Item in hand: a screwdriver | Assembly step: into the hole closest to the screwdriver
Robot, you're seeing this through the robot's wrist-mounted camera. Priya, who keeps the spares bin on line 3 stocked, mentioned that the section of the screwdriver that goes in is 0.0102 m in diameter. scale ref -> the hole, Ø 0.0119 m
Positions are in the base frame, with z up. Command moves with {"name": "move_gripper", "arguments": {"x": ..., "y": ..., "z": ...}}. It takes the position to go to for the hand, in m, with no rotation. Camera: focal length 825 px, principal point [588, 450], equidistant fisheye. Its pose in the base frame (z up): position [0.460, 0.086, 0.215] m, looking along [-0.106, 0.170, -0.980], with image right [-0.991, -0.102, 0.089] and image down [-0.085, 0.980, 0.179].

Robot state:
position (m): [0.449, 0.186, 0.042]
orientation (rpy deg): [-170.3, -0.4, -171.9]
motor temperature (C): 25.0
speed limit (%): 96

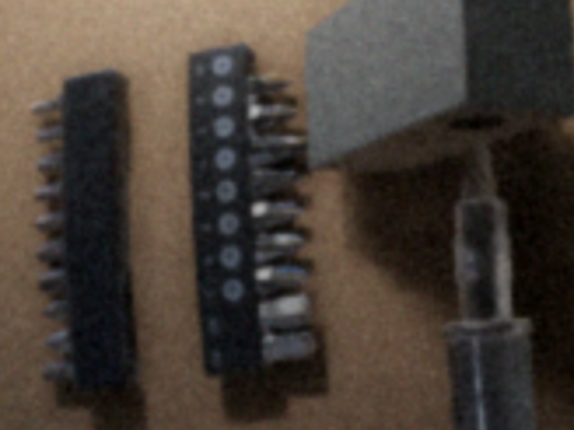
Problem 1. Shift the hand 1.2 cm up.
{"name": "move_gripper", "arguments": {"x": 0.449, "y": 0.186, "z": 0.054}}
